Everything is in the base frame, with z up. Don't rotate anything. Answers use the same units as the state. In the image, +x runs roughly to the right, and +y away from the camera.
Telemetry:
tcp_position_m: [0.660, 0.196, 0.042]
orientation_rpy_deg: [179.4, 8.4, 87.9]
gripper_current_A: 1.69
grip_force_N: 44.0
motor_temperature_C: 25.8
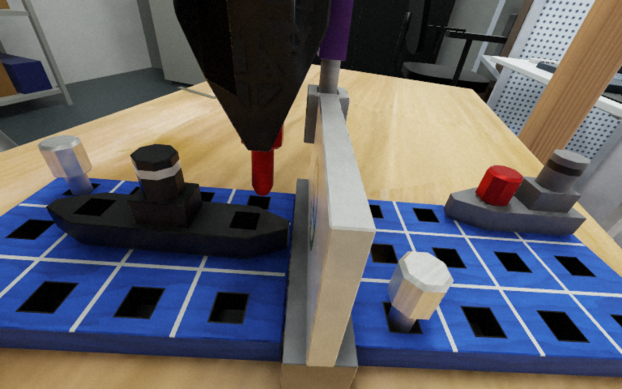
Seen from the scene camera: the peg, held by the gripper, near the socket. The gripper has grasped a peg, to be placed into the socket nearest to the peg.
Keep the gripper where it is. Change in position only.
[0.000, 0.000, 0.000]
